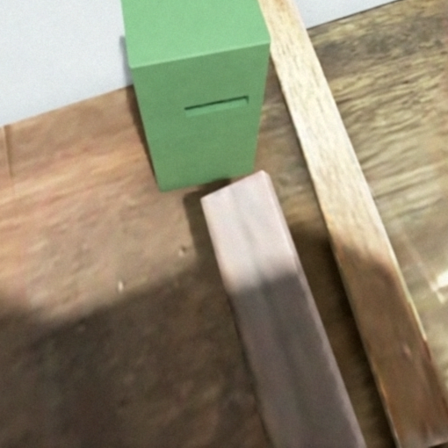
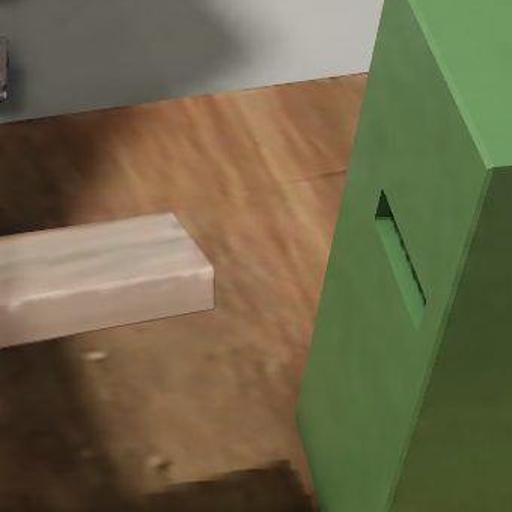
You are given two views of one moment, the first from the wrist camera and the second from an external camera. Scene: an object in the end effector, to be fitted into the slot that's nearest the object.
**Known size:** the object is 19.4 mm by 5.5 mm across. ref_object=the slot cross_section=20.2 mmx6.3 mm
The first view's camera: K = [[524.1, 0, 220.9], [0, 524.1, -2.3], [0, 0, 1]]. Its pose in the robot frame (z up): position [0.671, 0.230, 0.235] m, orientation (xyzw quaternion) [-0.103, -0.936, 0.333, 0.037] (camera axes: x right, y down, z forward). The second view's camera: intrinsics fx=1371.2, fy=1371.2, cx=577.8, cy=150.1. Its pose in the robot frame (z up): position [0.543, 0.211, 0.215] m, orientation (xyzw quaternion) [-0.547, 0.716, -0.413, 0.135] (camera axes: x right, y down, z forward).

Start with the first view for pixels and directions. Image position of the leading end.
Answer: (234, 185)

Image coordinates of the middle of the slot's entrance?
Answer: (216, 106)

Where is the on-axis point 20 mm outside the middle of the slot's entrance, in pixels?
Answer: (231, 167)

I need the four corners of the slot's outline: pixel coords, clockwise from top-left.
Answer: (184, 107), (249, 94), (248, 104), (185, 117)

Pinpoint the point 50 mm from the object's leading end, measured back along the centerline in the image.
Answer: (303, 406)

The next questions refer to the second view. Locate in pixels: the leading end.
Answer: (194, 258)

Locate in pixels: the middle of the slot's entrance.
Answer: (399, 259)

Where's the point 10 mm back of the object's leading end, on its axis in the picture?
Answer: (108, 272)

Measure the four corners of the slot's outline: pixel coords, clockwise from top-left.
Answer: (382, 187), (426, 301), (417, 334), (374, 220)

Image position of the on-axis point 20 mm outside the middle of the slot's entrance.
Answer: (244, 274)

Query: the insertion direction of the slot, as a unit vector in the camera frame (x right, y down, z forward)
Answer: [0.89, -0.06, 0.44]

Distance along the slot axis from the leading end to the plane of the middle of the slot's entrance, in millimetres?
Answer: 26 mm

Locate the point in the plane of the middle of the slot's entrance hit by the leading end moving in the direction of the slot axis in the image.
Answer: (401, 238)

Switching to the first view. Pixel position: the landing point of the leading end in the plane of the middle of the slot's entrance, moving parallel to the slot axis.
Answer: (214, 102)

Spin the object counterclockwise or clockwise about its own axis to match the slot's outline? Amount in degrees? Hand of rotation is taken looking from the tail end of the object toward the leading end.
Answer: clockwise, 25°

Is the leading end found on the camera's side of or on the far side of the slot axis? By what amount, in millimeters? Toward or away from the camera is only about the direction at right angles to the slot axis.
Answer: camera's side, 3 mm

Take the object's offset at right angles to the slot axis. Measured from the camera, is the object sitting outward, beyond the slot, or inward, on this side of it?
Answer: Inward

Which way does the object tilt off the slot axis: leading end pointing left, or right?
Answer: left

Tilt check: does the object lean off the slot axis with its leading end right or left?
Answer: left

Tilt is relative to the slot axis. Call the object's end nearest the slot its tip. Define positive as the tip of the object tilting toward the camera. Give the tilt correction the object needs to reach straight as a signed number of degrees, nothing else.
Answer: -2
